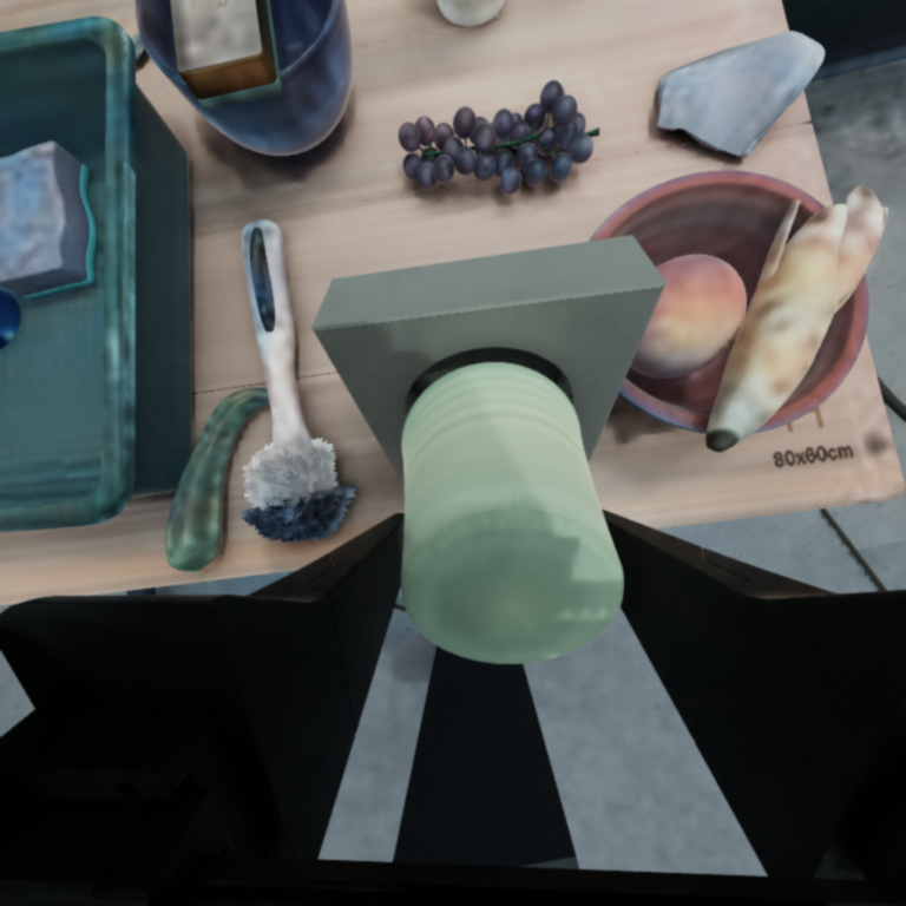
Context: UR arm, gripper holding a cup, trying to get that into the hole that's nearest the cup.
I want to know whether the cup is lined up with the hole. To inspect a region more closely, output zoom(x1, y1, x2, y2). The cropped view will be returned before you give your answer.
zoom(330, 320, 730, 720)
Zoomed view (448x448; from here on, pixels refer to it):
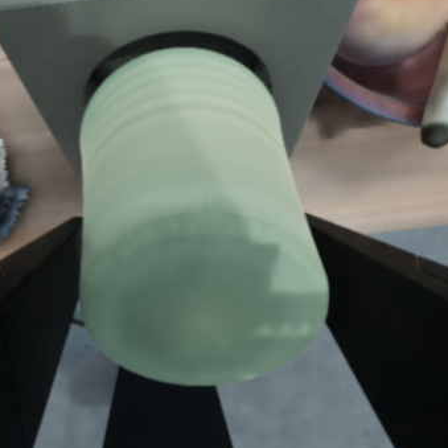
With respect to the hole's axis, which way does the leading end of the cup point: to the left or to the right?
Left
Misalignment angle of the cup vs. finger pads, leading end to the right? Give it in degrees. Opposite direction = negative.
1
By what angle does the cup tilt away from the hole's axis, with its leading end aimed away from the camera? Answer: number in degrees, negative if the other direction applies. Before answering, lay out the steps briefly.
If it were straight, the cup would be seen about 56° from end-on
It's seen about 28° from end-on
Its rear end leans 56 - 28 = 28° nearer to the camera, so its leading end points further from the camera
Answer: 28
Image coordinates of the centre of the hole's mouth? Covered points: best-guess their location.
[175, 107]
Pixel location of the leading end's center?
[178, 147]
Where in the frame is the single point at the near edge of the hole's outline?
[170, 31]
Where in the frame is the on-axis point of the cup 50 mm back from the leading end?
[189, 230]
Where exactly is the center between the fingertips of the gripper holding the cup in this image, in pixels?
[184, 231]
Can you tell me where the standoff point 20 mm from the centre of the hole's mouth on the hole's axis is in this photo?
[178, 145]
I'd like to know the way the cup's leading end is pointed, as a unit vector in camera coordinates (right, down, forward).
[0.04, -0.47, 0.88]
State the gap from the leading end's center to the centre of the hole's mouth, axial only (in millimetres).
21.4 mm
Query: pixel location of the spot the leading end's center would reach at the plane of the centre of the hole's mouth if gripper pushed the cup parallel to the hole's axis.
[175, 107]
